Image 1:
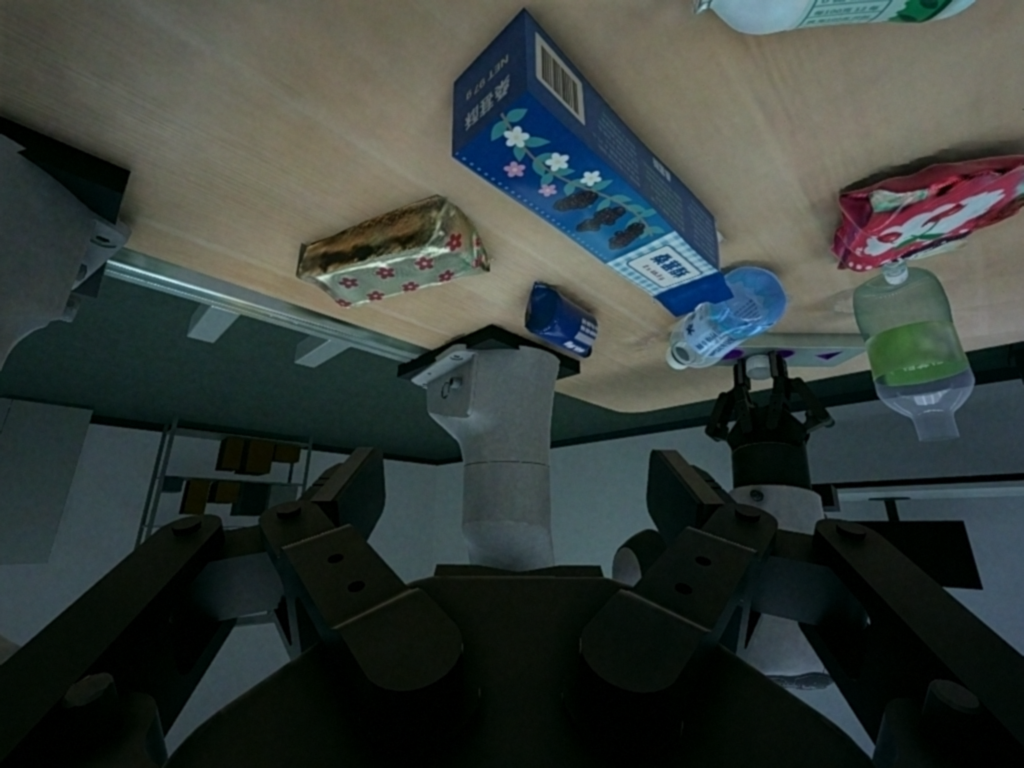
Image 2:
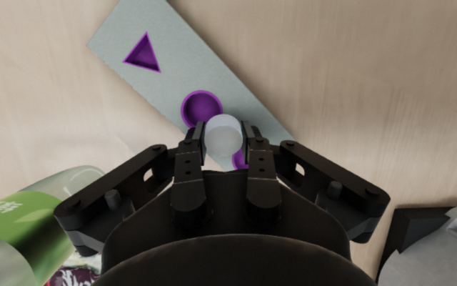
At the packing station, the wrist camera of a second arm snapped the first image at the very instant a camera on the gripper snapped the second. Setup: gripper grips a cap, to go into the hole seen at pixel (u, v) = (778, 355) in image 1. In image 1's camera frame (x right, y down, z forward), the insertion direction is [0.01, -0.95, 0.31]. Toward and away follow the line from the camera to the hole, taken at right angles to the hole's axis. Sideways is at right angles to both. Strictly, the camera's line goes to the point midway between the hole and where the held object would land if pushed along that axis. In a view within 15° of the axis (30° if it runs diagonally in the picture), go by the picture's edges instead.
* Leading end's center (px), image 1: [759, 362]
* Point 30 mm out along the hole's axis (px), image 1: [782, 377]
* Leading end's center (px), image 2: [223, 130]
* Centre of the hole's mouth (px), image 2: [201, 111]
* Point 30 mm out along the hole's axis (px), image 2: [197, 116]
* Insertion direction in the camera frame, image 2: [-0.04, -0.27, 0.96]
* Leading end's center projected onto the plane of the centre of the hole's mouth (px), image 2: [223, 128]
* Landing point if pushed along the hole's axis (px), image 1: [758, 355]
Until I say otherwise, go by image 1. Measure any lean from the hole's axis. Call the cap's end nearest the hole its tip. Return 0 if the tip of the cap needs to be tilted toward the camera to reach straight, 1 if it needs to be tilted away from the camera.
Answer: 0
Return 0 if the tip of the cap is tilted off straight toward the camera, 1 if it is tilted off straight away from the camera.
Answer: 1
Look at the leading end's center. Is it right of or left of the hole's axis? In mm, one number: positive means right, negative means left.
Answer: -21
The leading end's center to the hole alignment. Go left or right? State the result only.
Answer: Right
